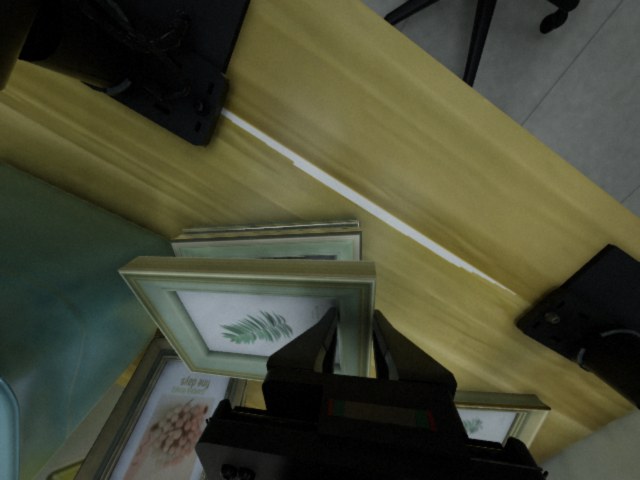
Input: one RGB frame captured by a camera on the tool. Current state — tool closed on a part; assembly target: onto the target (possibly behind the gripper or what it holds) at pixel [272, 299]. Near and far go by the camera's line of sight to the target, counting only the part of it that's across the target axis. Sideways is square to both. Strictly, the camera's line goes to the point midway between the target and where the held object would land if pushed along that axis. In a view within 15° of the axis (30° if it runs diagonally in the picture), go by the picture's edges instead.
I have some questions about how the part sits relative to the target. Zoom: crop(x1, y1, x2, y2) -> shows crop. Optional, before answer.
crop(50, 120, 410, 480)
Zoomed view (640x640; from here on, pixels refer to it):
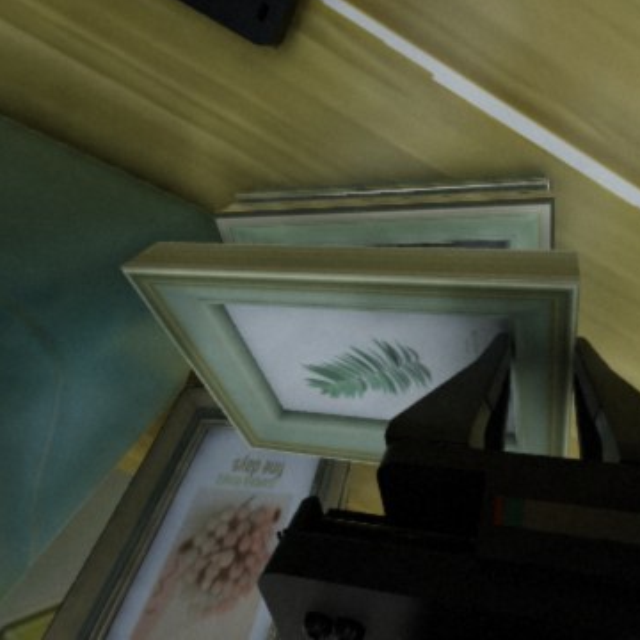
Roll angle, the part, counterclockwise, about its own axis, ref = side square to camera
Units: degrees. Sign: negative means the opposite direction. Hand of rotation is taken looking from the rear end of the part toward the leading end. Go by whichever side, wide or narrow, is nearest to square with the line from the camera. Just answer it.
27.9
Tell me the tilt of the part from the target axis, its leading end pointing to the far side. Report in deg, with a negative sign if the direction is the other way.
-13.1
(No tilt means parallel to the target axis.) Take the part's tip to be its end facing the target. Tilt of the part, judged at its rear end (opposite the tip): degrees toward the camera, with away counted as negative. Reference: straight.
-13.1°
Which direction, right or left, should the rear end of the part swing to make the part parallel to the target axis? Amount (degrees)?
Right, 1.1 degrees
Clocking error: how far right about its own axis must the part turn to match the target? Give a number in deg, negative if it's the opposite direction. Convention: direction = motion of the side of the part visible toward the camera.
0.4
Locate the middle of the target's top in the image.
(395, 318)
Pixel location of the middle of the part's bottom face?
(381, 356)
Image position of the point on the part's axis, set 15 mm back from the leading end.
(370, 382)
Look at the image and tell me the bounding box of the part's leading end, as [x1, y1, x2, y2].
[158, 241, 576, 451]
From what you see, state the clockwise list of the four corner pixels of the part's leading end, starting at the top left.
(158, 241), (576, 249), (565, 451), (268, 418)
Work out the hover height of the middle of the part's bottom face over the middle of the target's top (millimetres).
32.9 mm
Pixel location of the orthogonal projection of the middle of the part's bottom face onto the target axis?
(379, 355)
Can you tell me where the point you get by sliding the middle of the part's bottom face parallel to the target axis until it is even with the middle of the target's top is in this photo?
(397, 319)
